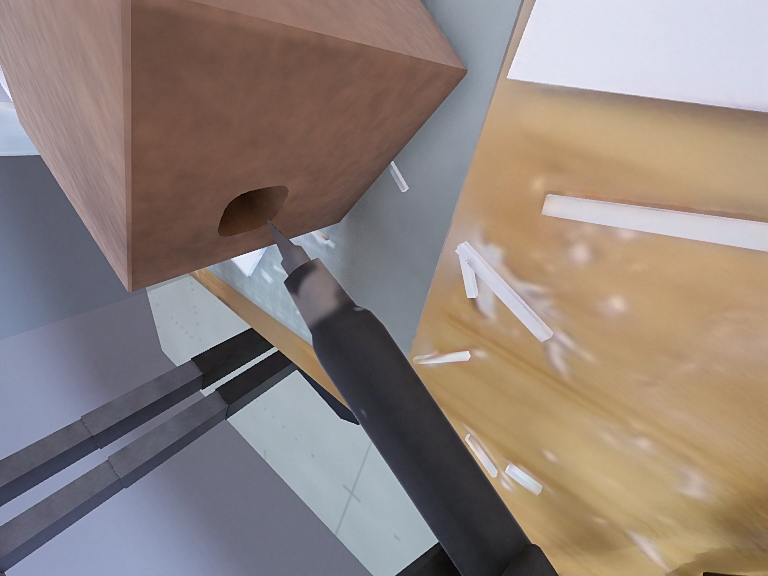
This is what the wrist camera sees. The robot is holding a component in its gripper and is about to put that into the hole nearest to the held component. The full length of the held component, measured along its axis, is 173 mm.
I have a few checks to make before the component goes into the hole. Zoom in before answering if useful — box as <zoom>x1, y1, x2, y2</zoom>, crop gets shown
<zoom>170, 140, 420, 390</zoom>
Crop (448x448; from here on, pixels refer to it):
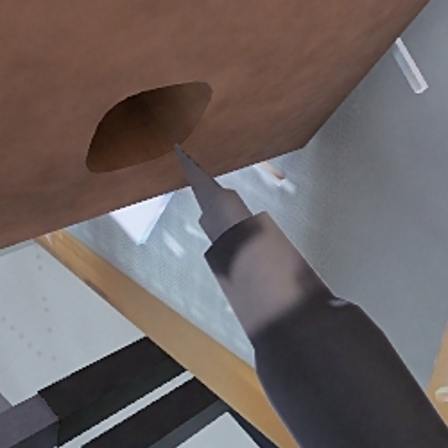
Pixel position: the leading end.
(175, 145)
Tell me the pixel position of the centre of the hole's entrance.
(150, 129)
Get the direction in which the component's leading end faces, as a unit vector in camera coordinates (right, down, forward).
[-0.56, -0.83, -0.01]
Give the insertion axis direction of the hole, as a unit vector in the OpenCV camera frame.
[-0.55, -0.83, 0.02]
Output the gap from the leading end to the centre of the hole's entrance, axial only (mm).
1.1
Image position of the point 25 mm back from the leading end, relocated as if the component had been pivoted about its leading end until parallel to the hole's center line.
(266, 284)
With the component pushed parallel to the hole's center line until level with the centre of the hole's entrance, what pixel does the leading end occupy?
(170, 138)
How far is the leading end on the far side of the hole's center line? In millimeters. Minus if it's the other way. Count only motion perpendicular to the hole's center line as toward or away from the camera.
6.2
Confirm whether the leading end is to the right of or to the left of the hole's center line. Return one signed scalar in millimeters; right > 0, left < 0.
1.7
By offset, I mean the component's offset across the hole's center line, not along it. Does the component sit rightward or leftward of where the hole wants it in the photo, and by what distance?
Rightward, 1.7 mm
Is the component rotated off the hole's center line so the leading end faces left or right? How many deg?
1° left
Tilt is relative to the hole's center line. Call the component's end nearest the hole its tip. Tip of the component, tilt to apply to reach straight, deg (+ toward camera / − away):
-2°
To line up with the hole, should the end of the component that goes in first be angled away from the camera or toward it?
away
